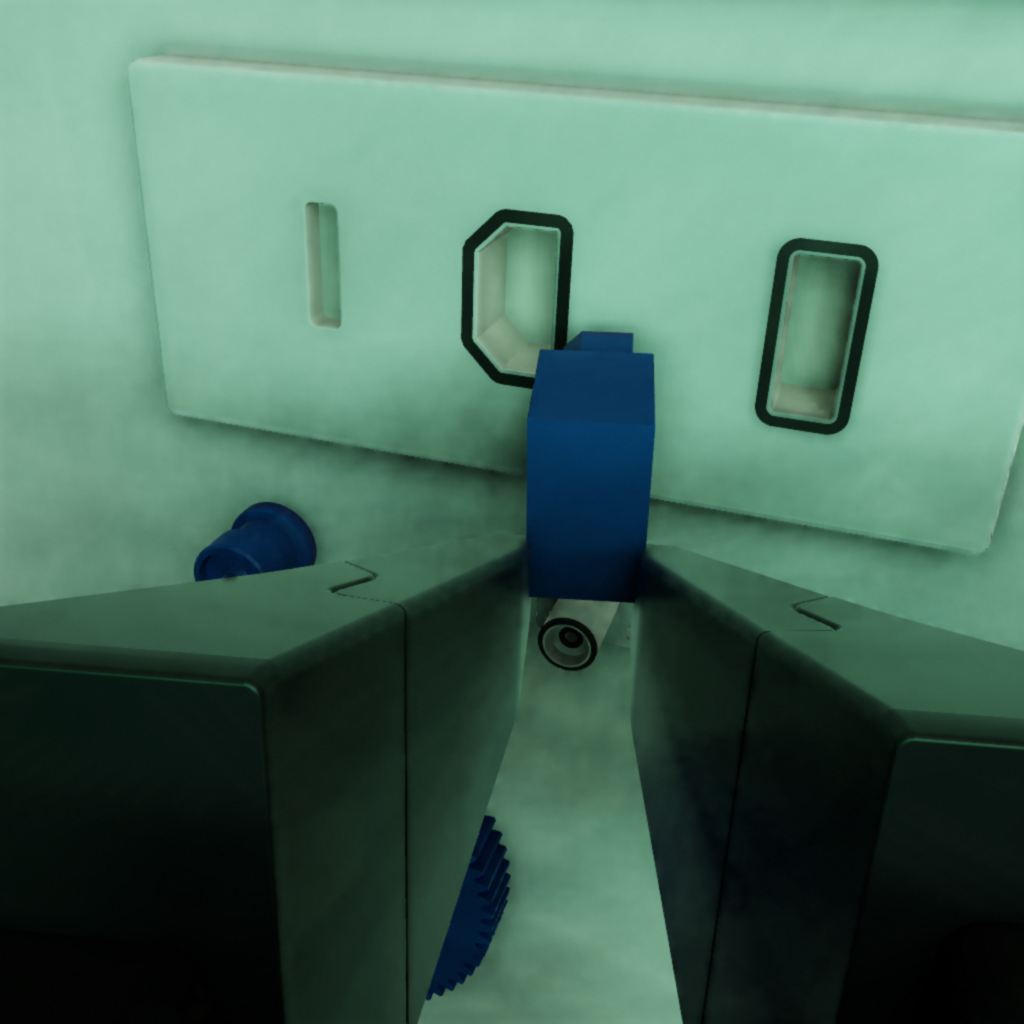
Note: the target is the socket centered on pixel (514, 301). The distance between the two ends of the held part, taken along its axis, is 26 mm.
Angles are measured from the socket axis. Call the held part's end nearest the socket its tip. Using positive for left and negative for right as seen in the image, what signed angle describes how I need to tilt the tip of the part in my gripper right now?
-13°
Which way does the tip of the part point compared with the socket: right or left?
Left
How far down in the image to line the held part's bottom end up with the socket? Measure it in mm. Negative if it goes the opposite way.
-7.7
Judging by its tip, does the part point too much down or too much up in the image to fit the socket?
up
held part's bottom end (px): (595, 396)
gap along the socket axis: 9.8 mm
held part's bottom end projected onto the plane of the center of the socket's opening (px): (615, 369)
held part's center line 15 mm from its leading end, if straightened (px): (561, 443)
